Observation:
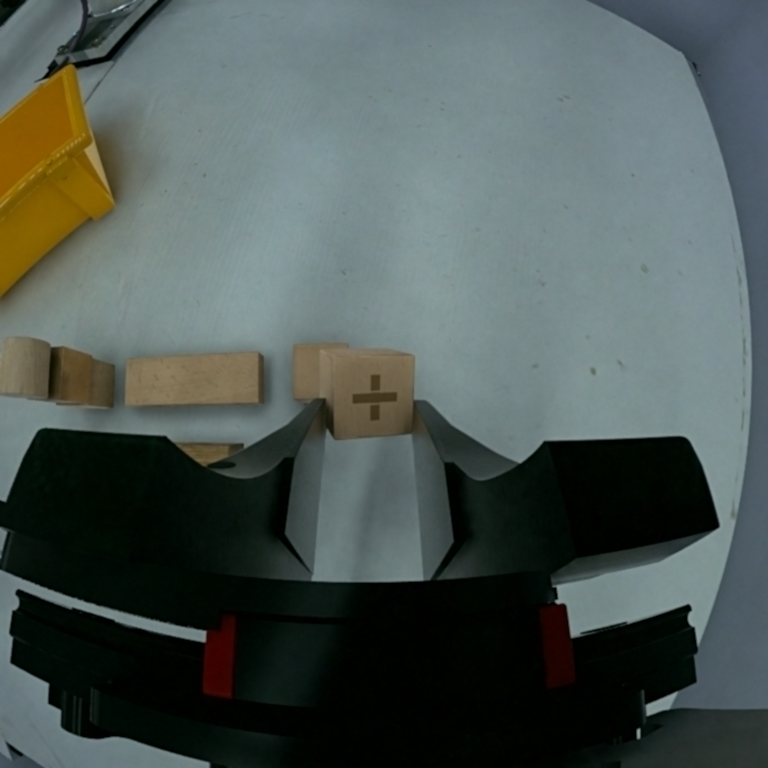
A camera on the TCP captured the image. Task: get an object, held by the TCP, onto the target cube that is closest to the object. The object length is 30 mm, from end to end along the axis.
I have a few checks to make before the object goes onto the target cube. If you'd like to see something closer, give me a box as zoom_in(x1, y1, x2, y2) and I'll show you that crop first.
zoom_in(230, 260, 470, 500)
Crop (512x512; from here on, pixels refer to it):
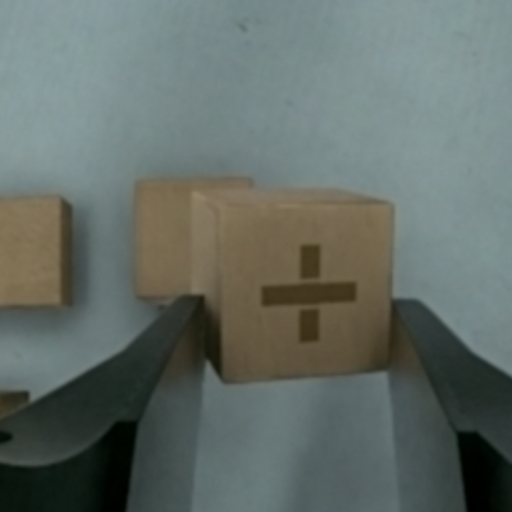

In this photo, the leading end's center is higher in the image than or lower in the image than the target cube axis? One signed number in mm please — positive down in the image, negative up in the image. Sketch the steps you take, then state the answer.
Leading end at (265, 262), target cube at (193, 236)
Gap along the axis ≈ 41.6 mm
Pushed straight on, it lands at (263, 281)
Its miss has a component of 44.0 px down in the image
Scale that way ≈ 4.02 px/mm
Offset = 44.0 / 4.02 = 10.9 mm
Final answer: 10.9

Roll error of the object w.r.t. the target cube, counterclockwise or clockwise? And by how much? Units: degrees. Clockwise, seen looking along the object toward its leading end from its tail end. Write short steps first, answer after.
Across its leading end, its midline runs from (265, 335) to (265, 187)
Matched to the target cube, that would run from (264, 335) to (266, 187)
So it's rolled about 1° counterclockwise
Final answer: counterclockwise, 1 degree

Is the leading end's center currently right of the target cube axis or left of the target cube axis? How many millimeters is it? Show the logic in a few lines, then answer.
Leading end at (265, 262), target cube at (193, 236)
Gap along the axis ≈ 41.6 mm
Pushed straight on, it lands at (263, 281)
Its miss has a component of 71.0 px right
Scale that way ≈ 4.03 px/mm
Offset = 71.0 / 4.03 = 17.6 mm
Final answer: right, 17.6 mm

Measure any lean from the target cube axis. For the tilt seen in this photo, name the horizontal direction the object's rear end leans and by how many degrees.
Right, 14°

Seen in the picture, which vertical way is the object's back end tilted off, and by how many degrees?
Down, 16°

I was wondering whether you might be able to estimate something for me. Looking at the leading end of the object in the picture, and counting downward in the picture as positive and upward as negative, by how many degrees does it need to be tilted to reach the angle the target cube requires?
+16°
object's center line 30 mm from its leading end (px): (309, 293)
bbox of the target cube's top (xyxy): [133, 176, 255, 298]
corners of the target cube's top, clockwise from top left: (133, 178), (253, 176), (255, 296), (133, 298)
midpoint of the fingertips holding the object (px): (293, 311)
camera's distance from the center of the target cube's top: 21.1 cm
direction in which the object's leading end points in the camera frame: [-0.32, -0.17, 0.93]
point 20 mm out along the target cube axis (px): (186, 224)
